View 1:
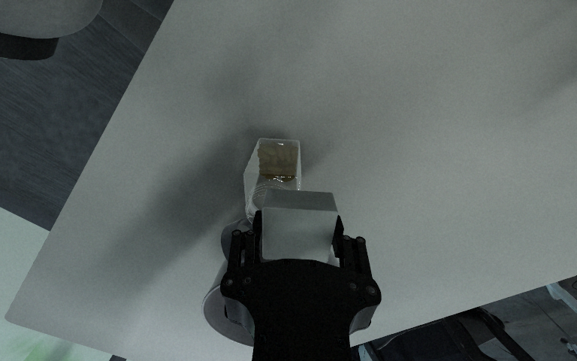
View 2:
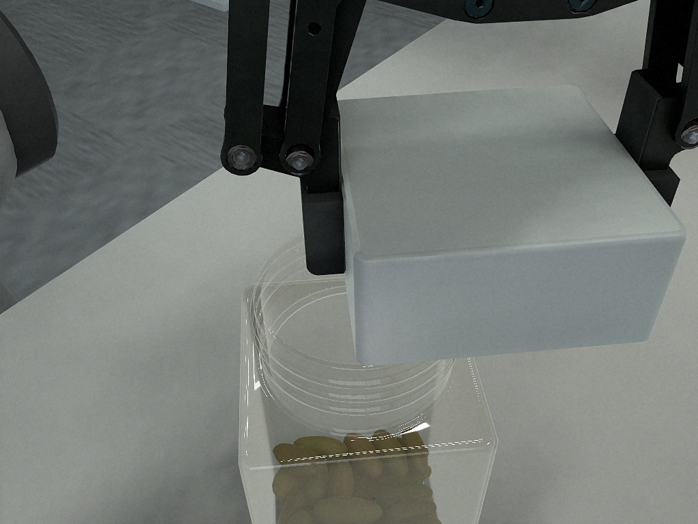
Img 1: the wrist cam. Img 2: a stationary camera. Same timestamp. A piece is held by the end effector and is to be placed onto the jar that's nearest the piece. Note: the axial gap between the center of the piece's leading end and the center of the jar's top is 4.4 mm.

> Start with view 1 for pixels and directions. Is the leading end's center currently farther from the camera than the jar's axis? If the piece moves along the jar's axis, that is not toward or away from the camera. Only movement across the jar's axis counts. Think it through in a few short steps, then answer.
View 1: leading end at (297, 216), jar at (269, 213)
View 2: leading end at (472, 258), jar at (356, 287)
Let g be the gap along the axis, d the offset away from view 1's camera, and s the offset to the right in view 1
s ≈ 25.8 mm
In view 1 it looks -0.7 mm out along the axis: 0.67 g + 0.74 d - 0.07 s = -0.7
In view 2 it looks 6.2 mm out along the axis: 0.71 g - 0.7 d + 0.06 s = 6.2
Solving: g = 4.2 mm, d = -2.3 mm
Final answer: No
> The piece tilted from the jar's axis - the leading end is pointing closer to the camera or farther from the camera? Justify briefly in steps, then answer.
If it were straight, the piece would be seen about 42° from end-on
It's seen about 40° from end-on
Its tail end leans 42 - 40 = 2° closer to the camera, so its leading end points farther from the camera
Final answer: Farther
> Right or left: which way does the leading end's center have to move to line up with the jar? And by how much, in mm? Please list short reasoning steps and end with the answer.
Leading end at (297, 216), jar at (269, 213)
Gap along the axis ≈ 4.4 mm
Pushed straight on, it lands at (297, 213)
Its miss has a component of 27.6 px right
Scale that way ≈ 1.07 px/mm
Offset = 27.6 / 1.07 = 25.8 mm
Final answer: Left, 25.8 mm
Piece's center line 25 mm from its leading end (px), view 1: (297, 236)
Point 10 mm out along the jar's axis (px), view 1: (268, 220)
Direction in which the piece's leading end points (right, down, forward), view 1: [0.03, -0.49, 0.87]
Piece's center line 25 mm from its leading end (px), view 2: (484, 160)
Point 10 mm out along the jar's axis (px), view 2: (356, 253)
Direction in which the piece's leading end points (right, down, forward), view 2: [0.02, 0.76, 0.65]
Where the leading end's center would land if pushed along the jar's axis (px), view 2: (470, 272)
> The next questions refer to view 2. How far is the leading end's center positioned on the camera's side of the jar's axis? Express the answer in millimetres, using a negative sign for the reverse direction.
-7.3
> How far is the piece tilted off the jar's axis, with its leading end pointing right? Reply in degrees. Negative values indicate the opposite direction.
1
